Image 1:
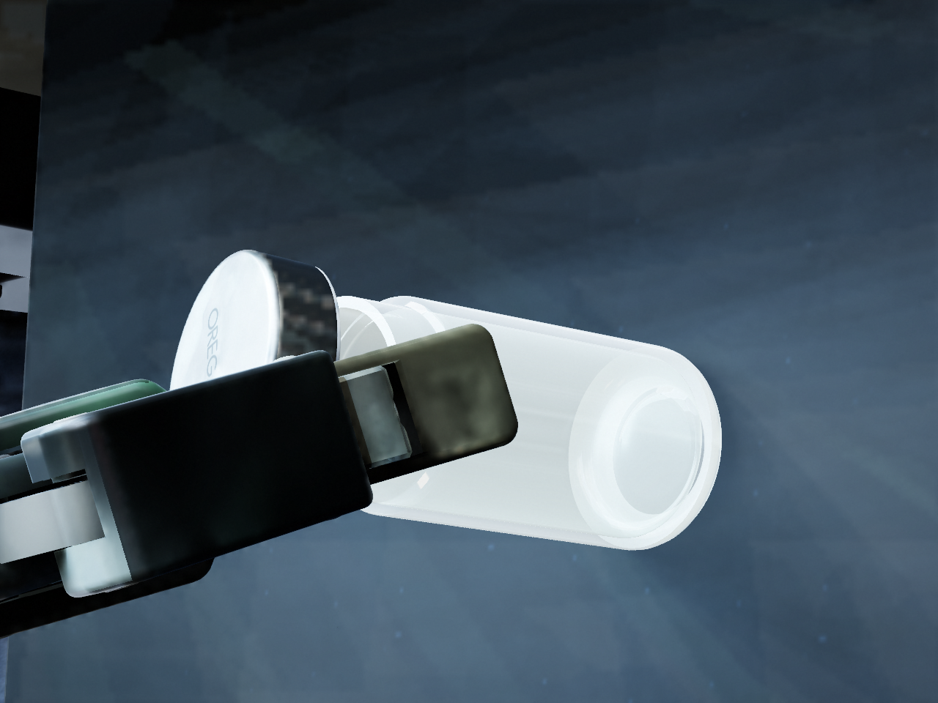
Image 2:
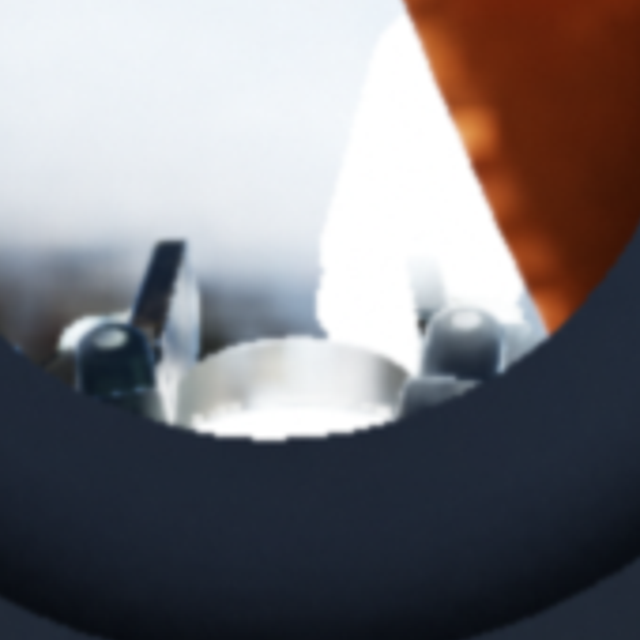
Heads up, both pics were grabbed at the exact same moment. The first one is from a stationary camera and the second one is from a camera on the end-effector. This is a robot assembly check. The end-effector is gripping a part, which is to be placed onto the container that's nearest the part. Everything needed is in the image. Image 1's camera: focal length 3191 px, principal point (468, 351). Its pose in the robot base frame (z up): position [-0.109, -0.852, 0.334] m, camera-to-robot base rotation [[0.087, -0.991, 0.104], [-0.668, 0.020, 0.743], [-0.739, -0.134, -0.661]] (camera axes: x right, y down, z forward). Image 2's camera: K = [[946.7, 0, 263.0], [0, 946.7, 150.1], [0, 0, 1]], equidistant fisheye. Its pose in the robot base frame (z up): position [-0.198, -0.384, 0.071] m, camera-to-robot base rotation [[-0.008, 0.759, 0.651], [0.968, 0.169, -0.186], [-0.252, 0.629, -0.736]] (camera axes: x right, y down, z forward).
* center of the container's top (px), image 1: (334, 395)
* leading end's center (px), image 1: (285, 383)
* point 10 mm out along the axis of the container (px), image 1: (293, 389)
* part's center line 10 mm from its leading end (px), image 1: (235, 372)
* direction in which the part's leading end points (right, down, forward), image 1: [0.87, 0.21, 0.45]
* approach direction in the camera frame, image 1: [0.74, 0.13, 0.66]
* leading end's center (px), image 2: (296, 404)
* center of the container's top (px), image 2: (413, 318)
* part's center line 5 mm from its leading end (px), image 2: (296, 428)
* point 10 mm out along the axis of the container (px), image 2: (405, 358)
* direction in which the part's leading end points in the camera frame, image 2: [0.01, -0.71, 0.70]
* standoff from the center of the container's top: 25.7 mm
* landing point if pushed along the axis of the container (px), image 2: (326, 298)
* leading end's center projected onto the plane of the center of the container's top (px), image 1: (392, 401)
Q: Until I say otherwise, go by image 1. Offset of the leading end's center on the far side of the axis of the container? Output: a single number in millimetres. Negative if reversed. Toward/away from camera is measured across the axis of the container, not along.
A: -17.3
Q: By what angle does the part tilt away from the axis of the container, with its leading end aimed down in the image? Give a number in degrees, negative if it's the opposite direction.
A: 3
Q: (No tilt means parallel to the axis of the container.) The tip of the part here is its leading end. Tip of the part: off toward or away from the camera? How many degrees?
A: Toward, 15°
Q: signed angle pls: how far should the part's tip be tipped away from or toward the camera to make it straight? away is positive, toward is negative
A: +15°
